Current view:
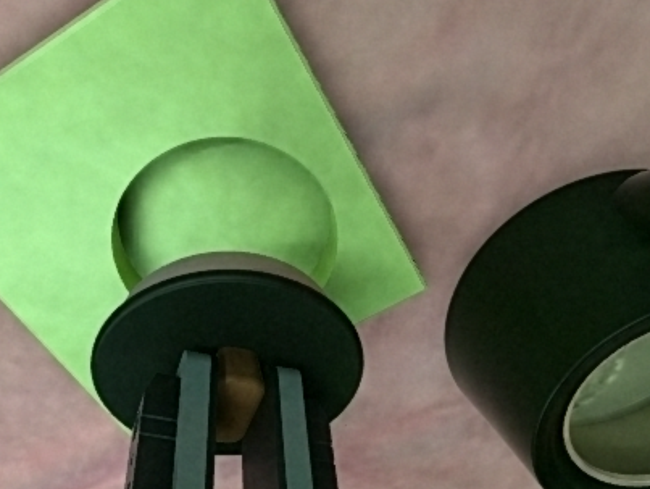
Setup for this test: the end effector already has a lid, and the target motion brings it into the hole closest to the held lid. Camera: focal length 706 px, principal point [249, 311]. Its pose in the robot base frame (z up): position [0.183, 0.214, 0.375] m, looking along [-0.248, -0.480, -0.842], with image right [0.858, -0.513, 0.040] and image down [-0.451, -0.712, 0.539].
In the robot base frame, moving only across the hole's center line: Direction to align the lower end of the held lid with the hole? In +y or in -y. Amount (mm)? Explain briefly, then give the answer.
Move right ≈ 0.0 mm, along [0.86, -0.51, 0.00]
Move away from the camera ≈ -4.9 mm, along [-0.51, -0.86, 0.00]
y: 0.0 × -0.51 + -4.9 × -0.86 = 4.2 mm
Answer: 4.2 mm +y
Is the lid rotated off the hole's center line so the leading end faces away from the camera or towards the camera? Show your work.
If it were straight, the lid would be seen about 34° from end-on
It's seen about 46° from end-on
Its back end leans 46 - 34 = 12° away from the camera, so its leading end points towards the camera
Answer: towards
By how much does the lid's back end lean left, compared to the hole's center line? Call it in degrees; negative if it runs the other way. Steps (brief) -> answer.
Leading end at [227, 333]
20 mm back along its center line: [228, 400]
If it were straight, that would be at [228, 387]
The difference has a component of 0.5 px left
At about 4.68 px/mm, that's 0.5 / 4.68 = 0.1 mm
Its back end leans asin(0.1 / 20) = 0° that way
Answer: 0
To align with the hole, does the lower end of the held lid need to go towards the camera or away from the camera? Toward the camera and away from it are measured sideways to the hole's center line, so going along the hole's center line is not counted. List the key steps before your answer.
Leading end at [227, 333], hole at [225, 246]
Gap along the axis ≈ 35.1 mm
Pushed straight in, it lands at [225, 262]
Its miss has a component of 15.7 px away from the camera
Scale that way ≈ 3.21 px/mm
Offset = 15.7 / 3.21 = 4.9 mm
Answer: towards
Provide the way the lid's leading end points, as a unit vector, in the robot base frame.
[0.11, 0.17, -0.98]
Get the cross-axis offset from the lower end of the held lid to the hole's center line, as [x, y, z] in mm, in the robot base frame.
[2.5, 4.2, 0.0]
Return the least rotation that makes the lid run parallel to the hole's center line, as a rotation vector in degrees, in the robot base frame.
[-10, 6, 0]
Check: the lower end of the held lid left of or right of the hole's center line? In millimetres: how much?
0.0 mm
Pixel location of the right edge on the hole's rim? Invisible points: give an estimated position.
[337, 244]
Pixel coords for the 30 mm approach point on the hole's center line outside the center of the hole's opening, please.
[226, 304]
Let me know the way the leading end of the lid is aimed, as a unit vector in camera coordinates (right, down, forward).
[-0.03, -0.70, 0.72]
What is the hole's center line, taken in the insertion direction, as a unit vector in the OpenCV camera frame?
[-0.04, -0.54, 0.84]
